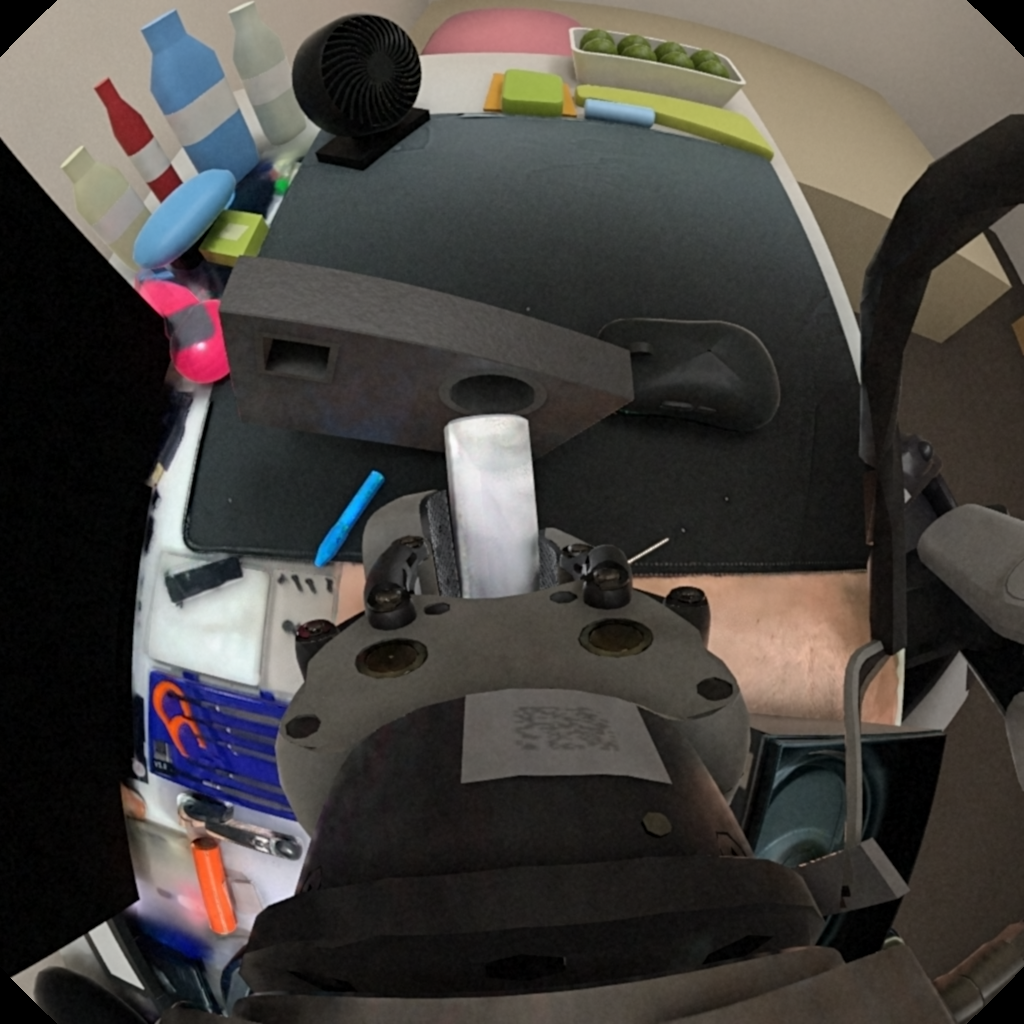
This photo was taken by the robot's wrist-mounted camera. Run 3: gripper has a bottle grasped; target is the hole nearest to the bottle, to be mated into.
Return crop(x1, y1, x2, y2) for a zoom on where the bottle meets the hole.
crop(350, 370, 650, 670)
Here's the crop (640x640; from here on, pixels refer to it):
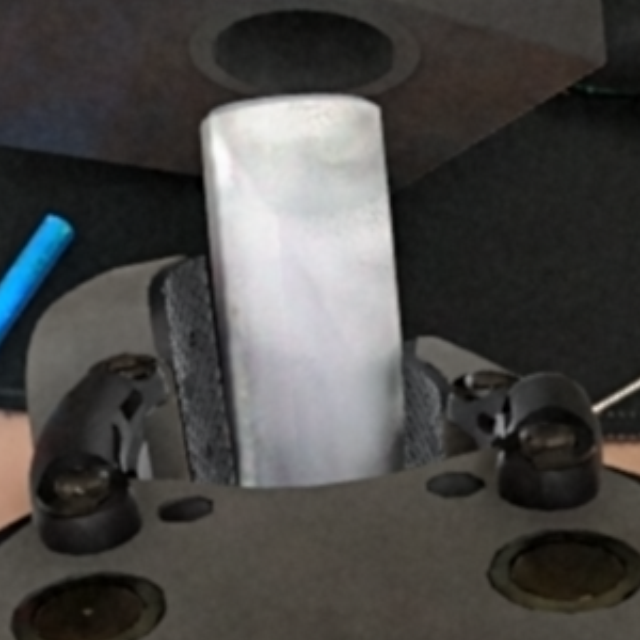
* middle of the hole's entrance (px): (304, 55)
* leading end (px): (288, 104)
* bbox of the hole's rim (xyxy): [211, 9, 397, 94]
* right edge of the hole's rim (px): (397, 59)
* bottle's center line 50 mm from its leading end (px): (314, 396)
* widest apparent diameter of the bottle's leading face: 165 px
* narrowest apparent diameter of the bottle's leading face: 30 px
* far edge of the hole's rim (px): (302, 94)
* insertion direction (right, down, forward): [0.02, -0.97, 0.23]
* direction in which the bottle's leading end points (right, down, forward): [-0.09, -1.00, -0.02]
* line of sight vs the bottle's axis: 80°

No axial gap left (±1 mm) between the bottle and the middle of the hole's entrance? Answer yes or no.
no
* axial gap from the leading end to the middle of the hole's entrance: 9 mm
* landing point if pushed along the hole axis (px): (290, 59)
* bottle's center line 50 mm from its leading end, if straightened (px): (277, 396)

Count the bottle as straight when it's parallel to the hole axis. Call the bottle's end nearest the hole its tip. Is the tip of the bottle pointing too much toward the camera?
Yes

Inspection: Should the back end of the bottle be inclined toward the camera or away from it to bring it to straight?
The back end should be inclined 14° toward the camera.

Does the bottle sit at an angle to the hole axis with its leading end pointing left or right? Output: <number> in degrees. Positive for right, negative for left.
-7

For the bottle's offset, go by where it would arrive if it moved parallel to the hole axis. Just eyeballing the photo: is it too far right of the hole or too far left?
It's too far left.

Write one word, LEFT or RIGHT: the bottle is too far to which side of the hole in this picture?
LEFT
